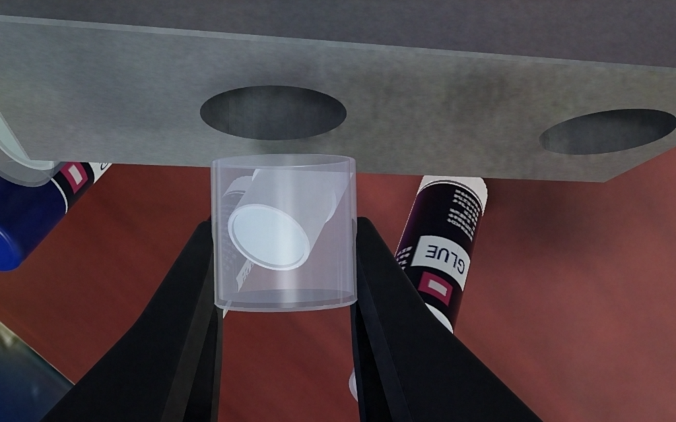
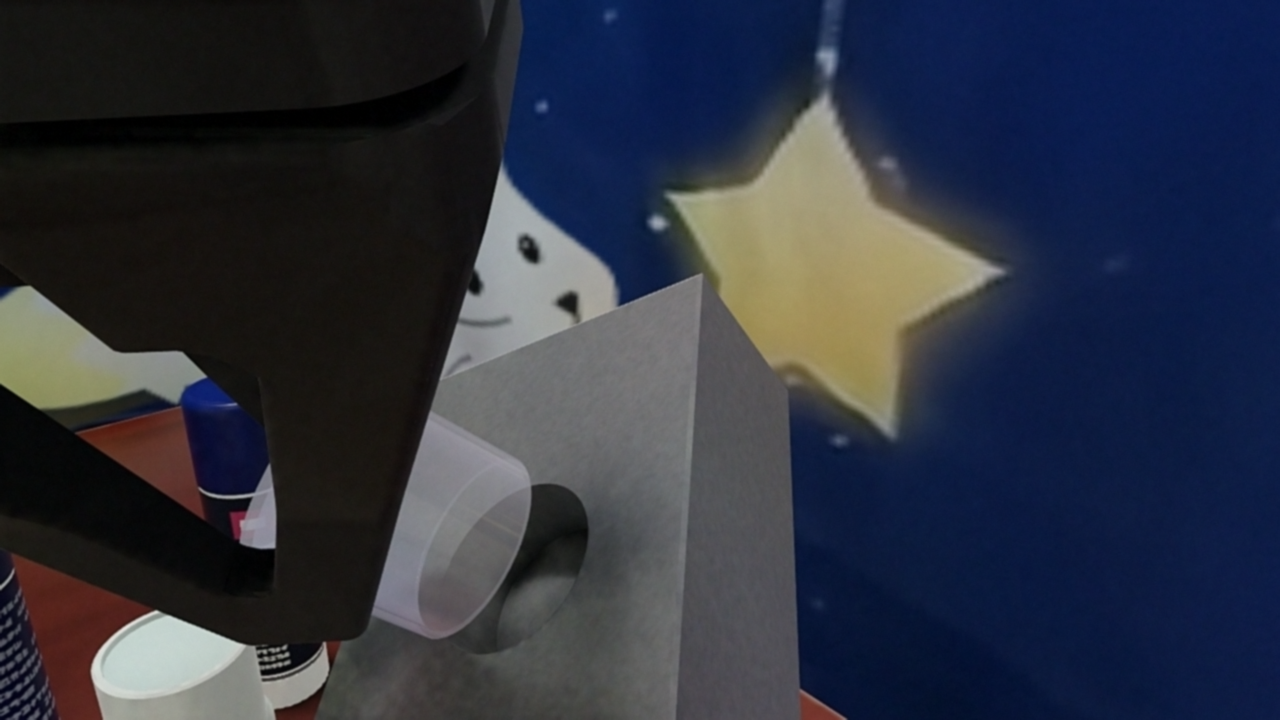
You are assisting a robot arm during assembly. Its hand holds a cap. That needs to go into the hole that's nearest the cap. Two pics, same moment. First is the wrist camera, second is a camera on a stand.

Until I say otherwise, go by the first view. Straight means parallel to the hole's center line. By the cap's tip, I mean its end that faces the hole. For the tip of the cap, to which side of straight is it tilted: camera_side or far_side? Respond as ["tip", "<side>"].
["tip", "camera_side"]
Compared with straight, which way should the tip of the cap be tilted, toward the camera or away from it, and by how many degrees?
Away from the camera, 13°
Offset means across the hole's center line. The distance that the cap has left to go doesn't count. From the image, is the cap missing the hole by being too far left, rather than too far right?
No
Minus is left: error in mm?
2 mm
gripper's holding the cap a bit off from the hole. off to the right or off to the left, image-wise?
to the right
